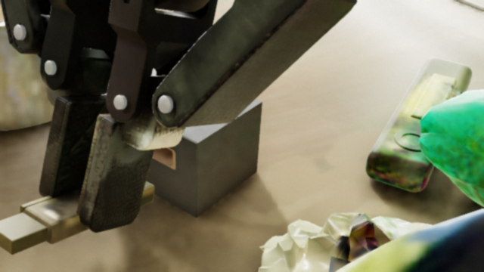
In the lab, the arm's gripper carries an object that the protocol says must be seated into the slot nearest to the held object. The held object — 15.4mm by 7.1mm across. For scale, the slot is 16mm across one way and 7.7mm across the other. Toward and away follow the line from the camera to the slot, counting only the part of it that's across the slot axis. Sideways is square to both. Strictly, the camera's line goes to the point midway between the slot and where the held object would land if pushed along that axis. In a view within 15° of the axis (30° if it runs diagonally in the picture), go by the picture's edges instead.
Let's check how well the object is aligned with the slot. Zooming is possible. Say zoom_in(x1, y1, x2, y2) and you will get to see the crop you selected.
zoom_in(10, 52, 230, 272)
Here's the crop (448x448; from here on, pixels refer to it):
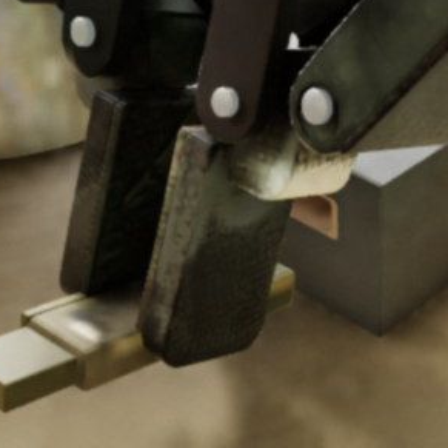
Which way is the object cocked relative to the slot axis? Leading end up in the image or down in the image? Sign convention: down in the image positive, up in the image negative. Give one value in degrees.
9.5
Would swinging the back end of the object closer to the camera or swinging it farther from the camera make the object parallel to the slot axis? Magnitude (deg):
9.3° farther
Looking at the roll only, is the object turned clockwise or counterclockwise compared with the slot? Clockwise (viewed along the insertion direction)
Counterclockwise
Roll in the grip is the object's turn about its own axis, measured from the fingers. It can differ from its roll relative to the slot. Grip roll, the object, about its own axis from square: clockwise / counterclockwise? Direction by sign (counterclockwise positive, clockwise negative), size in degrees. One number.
2.6
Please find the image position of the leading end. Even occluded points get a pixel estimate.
(264, 271)
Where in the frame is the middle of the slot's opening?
(299, 201)
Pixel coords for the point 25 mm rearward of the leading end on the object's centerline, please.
(152, 314)
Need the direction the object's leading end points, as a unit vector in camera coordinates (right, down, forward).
[0.58, -0.21, 0.79]
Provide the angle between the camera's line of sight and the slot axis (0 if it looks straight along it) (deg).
54.6
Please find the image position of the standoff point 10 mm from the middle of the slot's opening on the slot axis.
(260, 225)
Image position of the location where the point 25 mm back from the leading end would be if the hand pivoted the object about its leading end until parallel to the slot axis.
(153, 344)
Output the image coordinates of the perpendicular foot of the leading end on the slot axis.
(242, 236)
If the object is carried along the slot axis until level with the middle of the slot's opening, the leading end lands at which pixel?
(320, 235)
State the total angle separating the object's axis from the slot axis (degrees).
13.3
